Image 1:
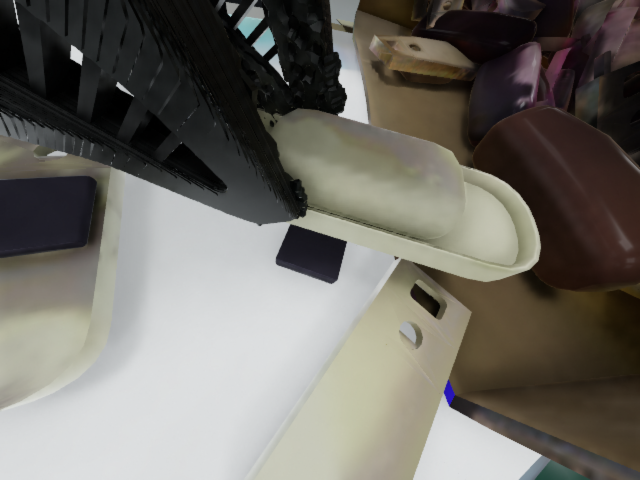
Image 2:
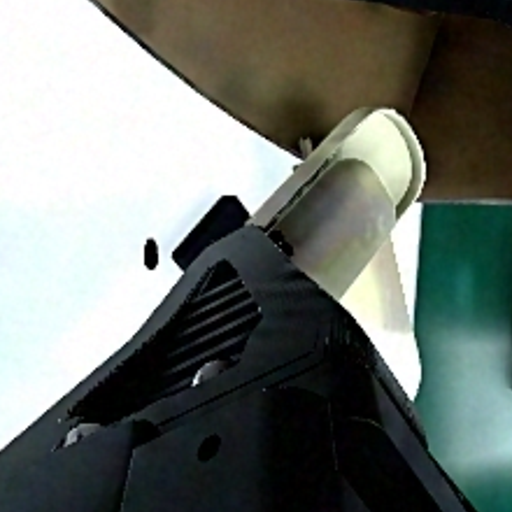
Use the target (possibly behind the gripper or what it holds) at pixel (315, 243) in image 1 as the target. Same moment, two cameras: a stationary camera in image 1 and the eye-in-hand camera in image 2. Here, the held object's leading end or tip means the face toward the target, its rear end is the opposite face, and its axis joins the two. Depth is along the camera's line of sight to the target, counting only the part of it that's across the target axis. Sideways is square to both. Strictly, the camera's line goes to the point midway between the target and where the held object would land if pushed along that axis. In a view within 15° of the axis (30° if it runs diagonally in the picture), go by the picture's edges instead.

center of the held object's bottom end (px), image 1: (332, 187)
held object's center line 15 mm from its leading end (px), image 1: (342, 143)
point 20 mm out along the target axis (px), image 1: (327, 219)
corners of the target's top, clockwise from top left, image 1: (295, 209), (351, 230), (338, 281), (274, 259)
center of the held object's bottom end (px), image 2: (285, 259)
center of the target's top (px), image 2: (232, 253)
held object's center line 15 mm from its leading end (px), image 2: (320, 270)
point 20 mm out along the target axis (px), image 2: (274, 260)
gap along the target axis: 30.0 mm
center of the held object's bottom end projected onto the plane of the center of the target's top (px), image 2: (219, 249)
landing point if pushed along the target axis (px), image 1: (313, 232)
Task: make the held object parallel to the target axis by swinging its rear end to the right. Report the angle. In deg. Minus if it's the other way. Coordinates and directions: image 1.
7
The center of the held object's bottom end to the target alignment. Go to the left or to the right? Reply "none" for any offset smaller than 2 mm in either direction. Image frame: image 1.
right
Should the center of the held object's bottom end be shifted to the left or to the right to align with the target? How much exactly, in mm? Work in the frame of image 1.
right, 2.8 mm
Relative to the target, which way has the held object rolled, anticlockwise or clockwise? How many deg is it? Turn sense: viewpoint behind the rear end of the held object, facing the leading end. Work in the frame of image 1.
clockwise, 1 deg
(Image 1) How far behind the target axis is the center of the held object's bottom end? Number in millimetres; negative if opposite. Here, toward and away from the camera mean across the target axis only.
4.3
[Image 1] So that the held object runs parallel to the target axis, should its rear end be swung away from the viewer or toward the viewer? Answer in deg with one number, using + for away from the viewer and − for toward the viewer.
0
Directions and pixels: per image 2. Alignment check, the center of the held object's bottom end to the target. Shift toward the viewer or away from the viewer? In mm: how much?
away, 5.1 mm
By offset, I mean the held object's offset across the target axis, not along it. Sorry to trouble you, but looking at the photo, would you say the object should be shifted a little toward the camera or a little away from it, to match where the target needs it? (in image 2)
away
